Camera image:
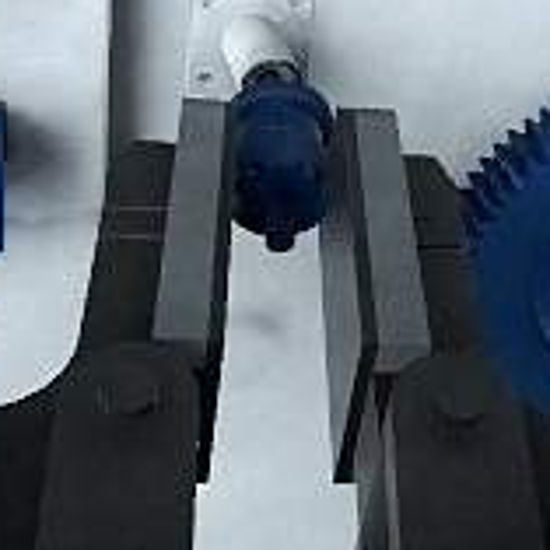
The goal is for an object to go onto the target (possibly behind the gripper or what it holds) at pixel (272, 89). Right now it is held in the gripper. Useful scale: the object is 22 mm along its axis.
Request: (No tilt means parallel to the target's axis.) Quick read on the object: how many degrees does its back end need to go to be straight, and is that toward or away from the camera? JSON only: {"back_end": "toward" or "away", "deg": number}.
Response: {"back_end": "toward", "deg": 7}

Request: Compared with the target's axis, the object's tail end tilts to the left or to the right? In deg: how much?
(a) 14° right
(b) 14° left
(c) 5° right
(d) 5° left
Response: b

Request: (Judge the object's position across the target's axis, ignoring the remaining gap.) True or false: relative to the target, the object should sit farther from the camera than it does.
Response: False

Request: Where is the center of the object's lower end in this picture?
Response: [277, 119]

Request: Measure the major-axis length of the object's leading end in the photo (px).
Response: 111 px

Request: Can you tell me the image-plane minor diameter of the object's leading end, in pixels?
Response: 83 px

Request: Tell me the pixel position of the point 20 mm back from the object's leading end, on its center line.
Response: [280, 232]

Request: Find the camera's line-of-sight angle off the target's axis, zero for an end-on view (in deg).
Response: 31°

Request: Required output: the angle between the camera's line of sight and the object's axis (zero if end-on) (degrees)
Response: 41°

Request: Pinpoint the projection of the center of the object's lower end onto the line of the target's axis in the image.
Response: [276, 97]

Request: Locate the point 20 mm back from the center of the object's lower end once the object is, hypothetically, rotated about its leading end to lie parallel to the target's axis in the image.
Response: [312, 204]

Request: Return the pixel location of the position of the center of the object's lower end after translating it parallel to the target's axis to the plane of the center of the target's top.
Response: [274, 112]
